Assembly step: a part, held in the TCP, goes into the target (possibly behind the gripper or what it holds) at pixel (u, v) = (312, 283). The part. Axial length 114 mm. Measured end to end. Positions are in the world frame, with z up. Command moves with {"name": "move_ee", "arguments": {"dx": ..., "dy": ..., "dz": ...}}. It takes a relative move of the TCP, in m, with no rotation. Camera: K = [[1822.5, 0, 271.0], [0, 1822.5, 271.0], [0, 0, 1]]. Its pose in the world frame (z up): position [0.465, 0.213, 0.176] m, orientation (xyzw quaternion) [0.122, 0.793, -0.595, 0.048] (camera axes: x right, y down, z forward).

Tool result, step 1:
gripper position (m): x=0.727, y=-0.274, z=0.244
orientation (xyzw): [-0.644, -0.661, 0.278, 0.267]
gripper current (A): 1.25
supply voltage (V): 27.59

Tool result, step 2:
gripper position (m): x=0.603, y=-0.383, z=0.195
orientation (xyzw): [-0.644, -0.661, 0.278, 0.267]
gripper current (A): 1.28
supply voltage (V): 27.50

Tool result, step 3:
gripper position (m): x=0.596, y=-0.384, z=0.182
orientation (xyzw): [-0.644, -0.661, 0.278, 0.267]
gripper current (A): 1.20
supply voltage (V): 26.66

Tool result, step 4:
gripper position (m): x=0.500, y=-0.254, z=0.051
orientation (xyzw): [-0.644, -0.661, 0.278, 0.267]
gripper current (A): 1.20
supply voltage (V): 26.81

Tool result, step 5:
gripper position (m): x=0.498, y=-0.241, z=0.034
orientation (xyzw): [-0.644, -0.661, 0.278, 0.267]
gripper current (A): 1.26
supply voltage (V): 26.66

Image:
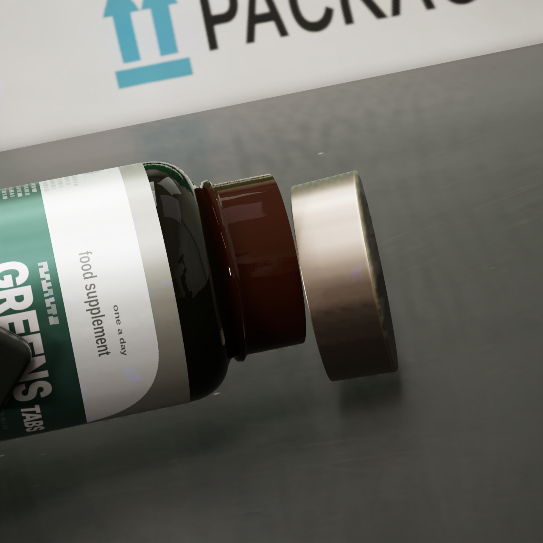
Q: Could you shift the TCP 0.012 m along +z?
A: {"name": "move_ee", "arguments": {"dx": 0.000, "dy": 0.000, "dz": 0.012}}
